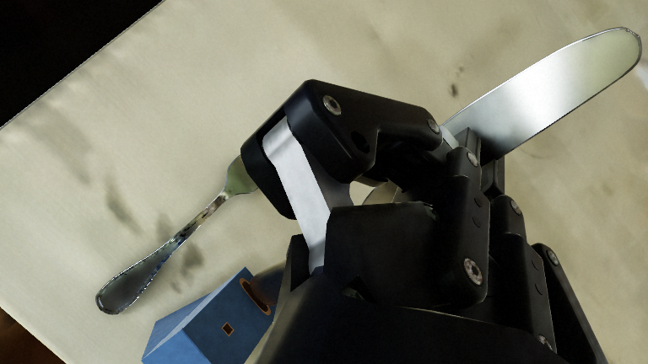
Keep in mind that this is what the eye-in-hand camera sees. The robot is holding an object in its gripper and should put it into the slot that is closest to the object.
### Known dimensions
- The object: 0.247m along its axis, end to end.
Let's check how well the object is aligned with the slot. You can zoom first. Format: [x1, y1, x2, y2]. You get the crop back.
[210, 240, 310, 340]
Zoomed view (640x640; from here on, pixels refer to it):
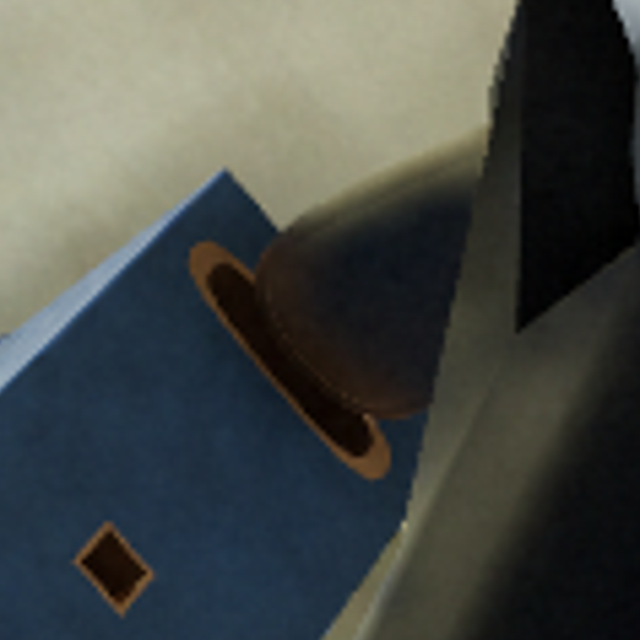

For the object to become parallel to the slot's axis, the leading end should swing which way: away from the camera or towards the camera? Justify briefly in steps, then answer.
If it were straight, the object would be seen about 53° from end-on
It's seen about 31° from end-on
Its rear end leans 53 - 31 = 22° towards the camera, so its leading end points away from the camera
Answer: towards

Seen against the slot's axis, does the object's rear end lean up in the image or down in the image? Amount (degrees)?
down, 1 degree
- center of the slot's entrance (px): [290, 359]
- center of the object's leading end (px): [306, 354]
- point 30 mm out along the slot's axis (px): [490, 213]
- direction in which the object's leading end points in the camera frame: [-0.54, 0.48, 0.69]
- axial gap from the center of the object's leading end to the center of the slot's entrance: 2.3 mm
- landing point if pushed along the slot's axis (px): [291, 365]
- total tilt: 22 degrees
